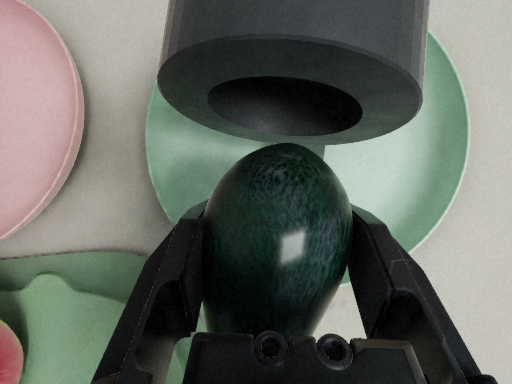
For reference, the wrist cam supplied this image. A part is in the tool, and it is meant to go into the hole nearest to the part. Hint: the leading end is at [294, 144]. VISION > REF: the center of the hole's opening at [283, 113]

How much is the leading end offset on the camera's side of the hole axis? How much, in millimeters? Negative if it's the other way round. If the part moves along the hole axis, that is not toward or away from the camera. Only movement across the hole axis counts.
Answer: -6.4

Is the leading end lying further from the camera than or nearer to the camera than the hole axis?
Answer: further

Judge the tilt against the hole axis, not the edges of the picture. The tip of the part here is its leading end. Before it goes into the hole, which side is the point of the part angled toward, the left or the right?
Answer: It's angled toward the right.

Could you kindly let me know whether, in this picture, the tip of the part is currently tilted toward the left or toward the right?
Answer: The tip is tilted toward the right.

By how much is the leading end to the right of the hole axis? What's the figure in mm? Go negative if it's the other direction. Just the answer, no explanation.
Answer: 5.8
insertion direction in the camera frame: [0.12, -0.99, 0.08]
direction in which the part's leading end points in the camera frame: [0.22, -0.97, 0.08]
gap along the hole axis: 10.1 mm
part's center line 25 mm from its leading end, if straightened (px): [287, 206]
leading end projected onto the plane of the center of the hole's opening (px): [297, 120]
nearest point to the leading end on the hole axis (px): [280, 139]
